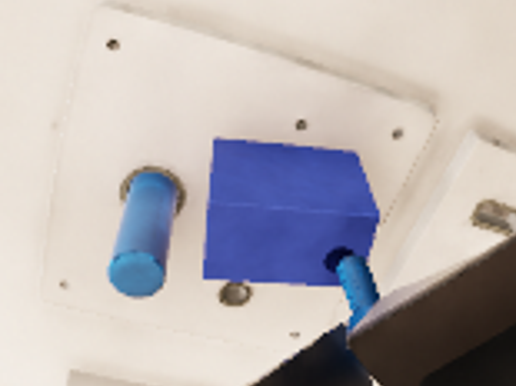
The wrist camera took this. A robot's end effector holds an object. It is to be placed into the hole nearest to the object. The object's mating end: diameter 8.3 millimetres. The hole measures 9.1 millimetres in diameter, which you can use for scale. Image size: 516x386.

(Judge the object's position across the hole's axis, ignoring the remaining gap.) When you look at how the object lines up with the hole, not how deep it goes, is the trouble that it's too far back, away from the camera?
No
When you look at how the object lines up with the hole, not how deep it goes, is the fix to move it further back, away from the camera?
Yes
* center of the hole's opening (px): (340, 260)
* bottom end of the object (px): (352, 266)
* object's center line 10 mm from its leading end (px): (361, 292)
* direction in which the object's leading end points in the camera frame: [-0.26, -0.69, 0.68]
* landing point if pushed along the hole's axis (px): (348, 252)
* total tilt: 6°
